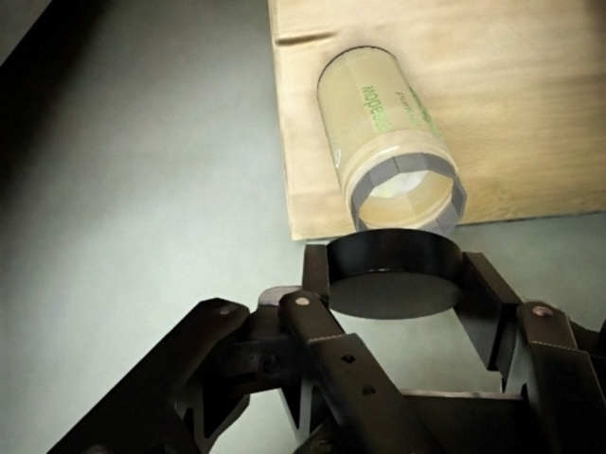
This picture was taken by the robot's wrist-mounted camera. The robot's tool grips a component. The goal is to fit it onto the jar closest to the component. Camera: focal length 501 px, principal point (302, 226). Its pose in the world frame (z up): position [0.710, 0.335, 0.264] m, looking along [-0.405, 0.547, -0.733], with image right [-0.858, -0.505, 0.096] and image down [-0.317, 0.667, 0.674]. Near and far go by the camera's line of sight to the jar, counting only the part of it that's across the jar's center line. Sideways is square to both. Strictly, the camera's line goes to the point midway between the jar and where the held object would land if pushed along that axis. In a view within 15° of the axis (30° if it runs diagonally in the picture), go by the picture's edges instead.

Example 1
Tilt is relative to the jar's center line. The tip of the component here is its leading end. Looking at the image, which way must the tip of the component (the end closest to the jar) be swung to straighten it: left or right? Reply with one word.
left
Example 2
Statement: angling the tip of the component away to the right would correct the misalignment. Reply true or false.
false
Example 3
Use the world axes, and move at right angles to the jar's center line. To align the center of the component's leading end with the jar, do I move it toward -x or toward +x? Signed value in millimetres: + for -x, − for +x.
+9.9
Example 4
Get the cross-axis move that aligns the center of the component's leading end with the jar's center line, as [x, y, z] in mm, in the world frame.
[-9.9, -8.5, 0.0]
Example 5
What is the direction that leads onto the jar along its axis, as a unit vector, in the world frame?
[0.00, 0.00, -1.00]
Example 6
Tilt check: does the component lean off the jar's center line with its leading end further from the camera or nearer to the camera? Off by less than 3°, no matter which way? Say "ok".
Nearer
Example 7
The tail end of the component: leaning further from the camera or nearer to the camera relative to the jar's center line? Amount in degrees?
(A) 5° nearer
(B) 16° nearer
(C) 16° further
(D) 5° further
C
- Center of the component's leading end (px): (388, 260)
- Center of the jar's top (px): (410, 213)
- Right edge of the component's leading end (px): (462, 253)
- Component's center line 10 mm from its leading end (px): (389, 287)
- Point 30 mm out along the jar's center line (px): (433, 272)
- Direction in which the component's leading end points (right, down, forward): [0.04, -0.89, 0.46]
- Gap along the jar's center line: 20.8 mm
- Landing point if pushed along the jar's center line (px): (376, 220)
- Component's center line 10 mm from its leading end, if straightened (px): (395, 281)
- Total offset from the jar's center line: 13.1 mm
